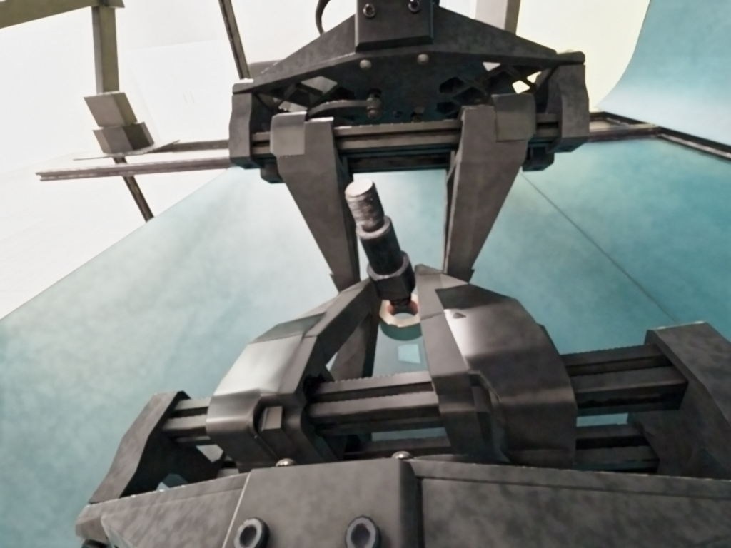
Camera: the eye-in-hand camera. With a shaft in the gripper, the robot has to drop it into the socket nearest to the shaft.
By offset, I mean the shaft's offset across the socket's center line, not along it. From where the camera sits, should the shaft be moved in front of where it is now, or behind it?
in front
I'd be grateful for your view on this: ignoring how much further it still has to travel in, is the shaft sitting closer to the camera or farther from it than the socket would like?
farther
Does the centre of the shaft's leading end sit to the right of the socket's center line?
No
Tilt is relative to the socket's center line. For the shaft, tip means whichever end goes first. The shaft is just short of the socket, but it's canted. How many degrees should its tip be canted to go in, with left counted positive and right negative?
+12°
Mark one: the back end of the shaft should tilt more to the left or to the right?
right
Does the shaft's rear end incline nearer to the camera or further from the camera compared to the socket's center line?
Nearer
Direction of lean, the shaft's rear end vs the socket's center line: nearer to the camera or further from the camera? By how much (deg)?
12 degrees nearer
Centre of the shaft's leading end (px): (400, 300)
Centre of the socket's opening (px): (403, 308)
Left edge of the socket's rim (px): (387, 308)
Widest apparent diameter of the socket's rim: 31 px
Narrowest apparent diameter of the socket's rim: 20 px
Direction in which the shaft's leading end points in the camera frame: [0.30, 0.67, 0.68]
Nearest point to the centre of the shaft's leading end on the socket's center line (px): (403, 304)
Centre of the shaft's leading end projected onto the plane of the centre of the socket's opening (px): (401, 303)
